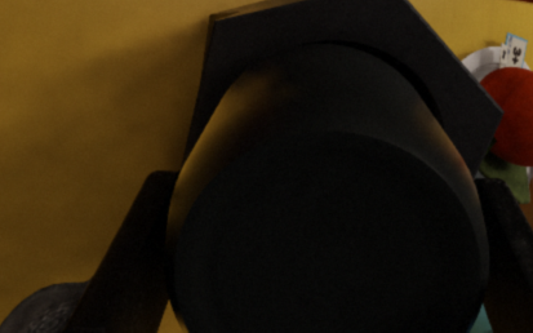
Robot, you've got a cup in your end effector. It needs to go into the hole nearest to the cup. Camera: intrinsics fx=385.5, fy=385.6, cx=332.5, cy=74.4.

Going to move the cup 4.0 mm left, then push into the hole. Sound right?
No. That move goes the wrong way. Swing the cup's rear end 3 degrees left and 9 degrees away from the camera, pivoting on its leading end. Shift the cup 4.0 mm right. Then guide it straight in.
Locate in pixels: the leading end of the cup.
(323, 154)
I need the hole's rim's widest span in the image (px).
217
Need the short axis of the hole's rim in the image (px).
194
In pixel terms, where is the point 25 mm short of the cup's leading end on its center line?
(323, 181)
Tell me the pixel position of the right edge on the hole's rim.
(443, 157)
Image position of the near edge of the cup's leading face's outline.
(334, 41)
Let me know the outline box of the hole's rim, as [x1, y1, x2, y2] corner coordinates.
[228, 40, 444, 235]
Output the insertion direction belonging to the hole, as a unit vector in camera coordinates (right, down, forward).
[0.04, -0.25, 0.97]
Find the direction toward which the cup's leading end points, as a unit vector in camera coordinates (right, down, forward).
[-0.03, -0.11, 0.99]
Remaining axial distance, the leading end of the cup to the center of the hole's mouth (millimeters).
8.8 mm
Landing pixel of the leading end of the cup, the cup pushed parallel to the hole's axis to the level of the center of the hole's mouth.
(324, 144)
